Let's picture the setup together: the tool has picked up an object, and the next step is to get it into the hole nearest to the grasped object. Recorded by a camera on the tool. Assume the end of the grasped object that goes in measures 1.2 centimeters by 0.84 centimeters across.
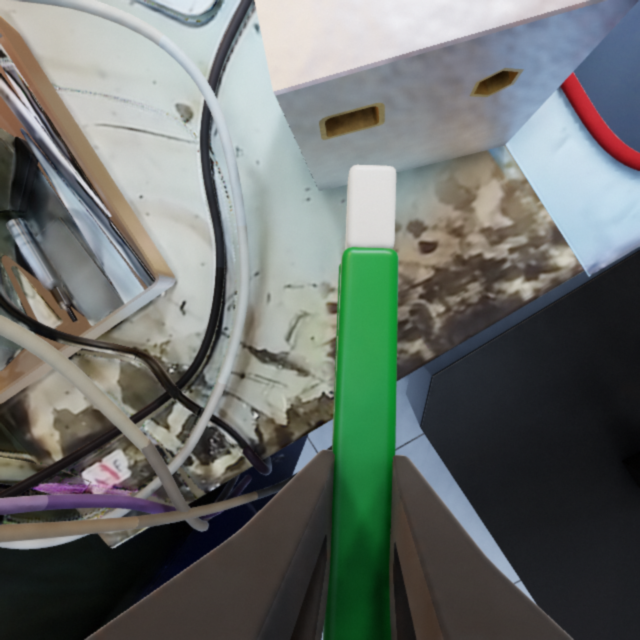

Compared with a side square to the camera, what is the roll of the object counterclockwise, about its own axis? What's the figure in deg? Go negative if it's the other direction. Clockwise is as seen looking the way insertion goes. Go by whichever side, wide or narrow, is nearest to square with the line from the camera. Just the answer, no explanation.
-6.6

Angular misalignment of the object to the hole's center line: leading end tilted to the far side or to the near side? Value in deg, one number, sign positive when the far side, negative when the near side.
+8.8

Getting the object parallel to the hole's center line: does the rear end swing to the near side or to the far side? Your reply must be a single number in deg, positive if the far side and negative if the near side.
+8.8

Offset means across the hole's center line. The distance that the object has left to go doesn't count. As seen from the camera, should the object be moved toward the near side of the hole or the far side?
far

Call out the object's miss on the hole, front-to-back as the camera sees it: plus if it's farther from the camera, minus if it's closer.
-8.8 mm

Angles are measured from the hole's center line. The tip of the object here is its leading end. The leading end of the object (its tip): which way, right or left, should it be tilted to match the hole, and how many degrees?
Left, 12.3°

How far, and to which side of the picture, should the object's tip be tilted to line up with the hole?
12.3° to the left

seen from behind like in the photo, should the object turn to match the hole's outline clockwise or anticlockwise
anticlockwise

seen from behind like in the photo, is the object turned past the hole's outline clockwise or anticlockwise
clockwise

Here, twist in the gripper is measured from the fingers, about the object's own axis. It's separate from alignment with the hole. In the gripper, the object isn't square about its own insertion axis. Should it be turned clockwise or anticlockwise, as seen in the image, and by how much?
anticlockwise, 7.3°

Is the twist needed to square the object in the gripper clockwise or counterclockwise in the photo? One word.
counterclockwise

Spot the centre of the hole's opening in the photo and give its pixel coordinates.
(351, 122)

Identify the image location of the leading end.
(371, 171)

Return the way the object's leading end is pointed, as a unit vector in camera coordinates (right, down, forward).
[0.04, -1.00, 0.06]

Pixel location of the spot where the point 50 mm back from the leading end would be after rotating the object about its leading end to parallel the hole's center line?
(416, 402)

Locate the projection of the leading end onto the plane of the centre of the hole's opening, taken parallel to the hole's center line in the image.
(357, 100)

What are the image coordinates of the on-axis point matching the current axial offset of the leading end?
(364, 185)
